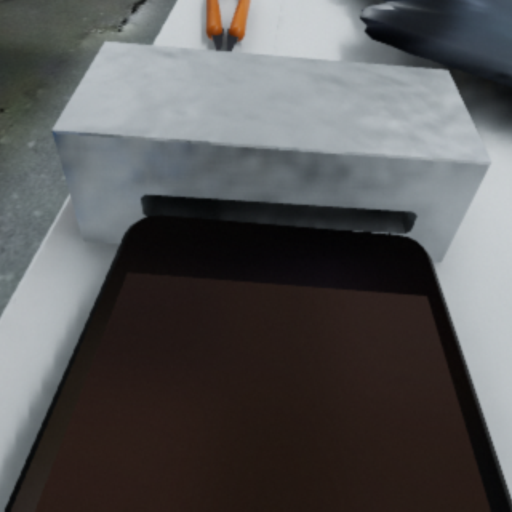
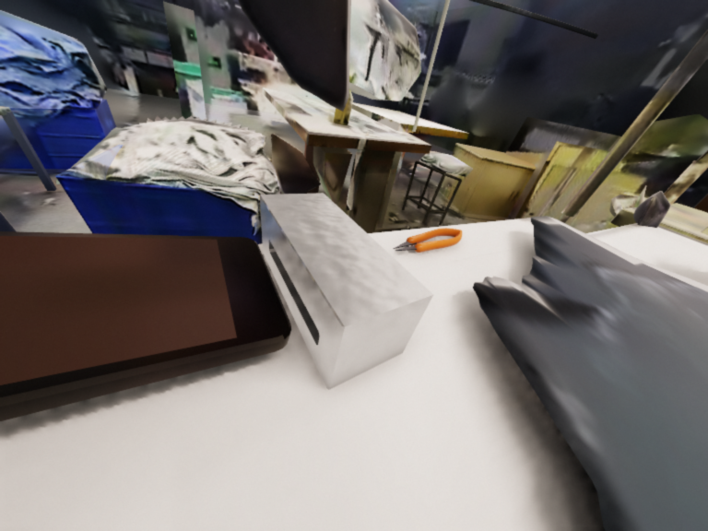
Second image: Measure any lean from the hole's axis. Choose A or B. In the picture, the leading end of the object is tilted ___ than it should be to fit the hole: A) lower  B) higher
A
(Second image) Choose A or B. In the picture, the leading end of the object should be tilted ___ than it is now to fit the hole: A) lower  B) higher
B
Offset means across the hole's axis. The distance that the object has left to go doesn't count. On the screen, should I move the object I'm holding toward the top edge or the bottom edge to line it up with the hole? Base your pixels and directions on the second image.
bottom
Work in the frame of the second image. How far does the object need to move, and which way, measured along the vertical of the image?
2.9 mm toward the bottom
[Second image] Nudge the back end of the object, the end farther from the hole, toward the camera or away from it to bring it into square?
Away from it
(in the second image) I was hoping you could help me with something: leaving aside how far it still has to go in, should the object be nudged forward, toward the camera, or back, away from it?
back
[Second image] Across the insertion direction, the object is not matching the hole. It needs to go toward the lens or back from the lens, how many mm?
Back from the lens, 2.2 mm.
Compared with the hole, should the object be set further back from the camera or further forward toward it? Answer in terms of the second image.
Further back
